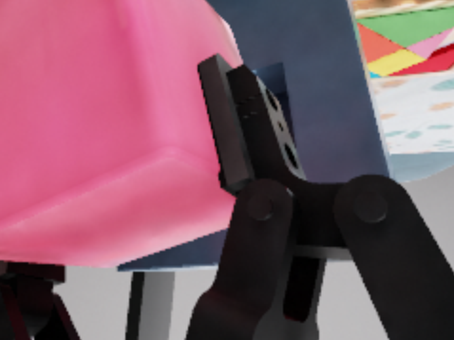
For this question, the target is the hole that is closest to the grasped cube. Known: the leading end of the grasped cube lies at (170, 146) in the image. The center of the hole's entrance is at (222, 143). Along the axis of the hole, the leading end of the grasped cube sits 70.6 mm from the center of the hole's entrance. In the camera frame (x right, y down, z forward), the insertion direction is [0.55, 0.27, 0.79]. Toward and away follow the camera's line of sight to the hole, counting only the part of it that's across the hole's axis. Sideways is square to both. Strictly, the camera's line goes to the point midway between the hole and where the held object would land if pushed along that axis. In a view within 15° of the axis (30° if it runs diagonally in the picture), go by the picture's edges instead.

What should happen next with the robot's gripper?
Turn the grasped cube 12 deg clockwise, as seen from its rear end. Move the grasped cube 12.1 mm up in the image and 17.9 mm away from the camera. Then guide it straight in.
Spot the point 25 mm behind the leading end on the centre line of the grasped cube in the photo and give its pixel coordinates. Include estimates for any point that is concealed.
(131, 125)
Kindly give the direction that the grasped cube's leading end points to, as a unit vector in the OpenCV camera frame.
[0.56, 0.31, 0.77]
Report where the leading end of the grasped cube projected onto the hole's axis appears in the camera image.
(151, 100)
